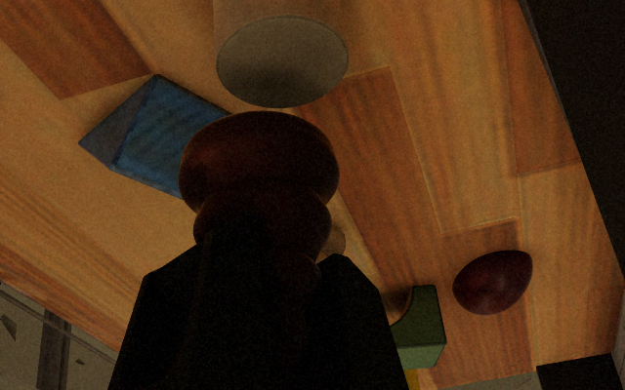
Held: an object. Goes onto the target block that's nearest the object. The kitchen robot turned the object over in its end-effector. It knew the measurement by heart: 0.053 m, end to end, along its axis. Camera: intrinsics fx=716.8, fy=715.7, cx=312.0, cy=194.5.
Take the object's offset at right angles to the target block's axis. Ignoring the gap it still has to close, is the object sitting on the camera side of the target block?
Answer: No
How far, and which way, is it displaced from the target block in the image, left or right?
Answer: 7.0 mm left
